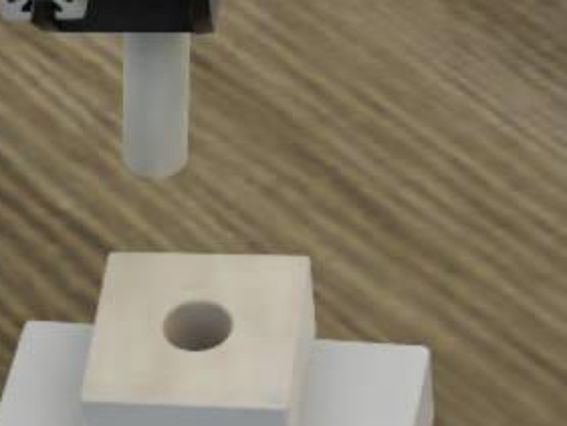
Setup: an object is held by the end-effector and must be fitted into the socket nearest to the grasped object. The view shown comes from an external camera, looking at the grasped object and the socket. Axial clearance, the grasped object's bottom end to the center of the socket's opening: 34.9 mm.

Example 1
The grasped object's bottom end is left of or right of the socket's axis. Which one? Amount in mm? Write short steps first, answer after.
Lower end at x=154, y=156, socket at x=197, y=324
Gap along the axis ≈ 34.9 mm
Pushed straight in, it lands at x=174, y=337
Its miss has a component of 24.4 px left
Scale that way ≈ 7.15 px/mm
Offset = 24.4 / 7.15 = 3.4 mm
Answer: left, 3.4 mm
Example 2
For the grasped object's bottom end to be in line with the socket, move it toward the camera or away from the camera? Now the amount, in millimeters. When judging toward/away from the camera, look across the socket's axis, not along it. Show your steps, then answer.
Lower end at x=154, y=156, socket at x=197, y=324
Gap along the axis ≈ 34.9 mm
Pushed straight in, it lands at x=174, y=337
Its miss has a component of 10.4 px toward the camera
Scale that way ≈ 5.06 px/mm
Offset = 10.4 / 5.06 = 2.1 mm
Answer: away, 2.1 mm
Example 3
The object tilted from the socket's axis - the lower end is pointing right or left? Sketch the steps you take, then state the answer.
Lower end at x=154, y=156
20 mm back along its center line: x=156, y=47
If it were straight, that would be at x=143, y=46
The difference has a component of 13.2 px right
At about 7.57 px/mm, that's 13.2 / 7.57 = 1.7 mm
Its tail end leans asin(1.7 / 20) = 5° that way, so its lower end points left
Answer: left
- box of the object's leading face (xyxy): [122, 133, 187, 178]
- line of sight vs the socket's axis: 45 deg
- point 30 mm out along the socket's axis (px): x=181, y=169
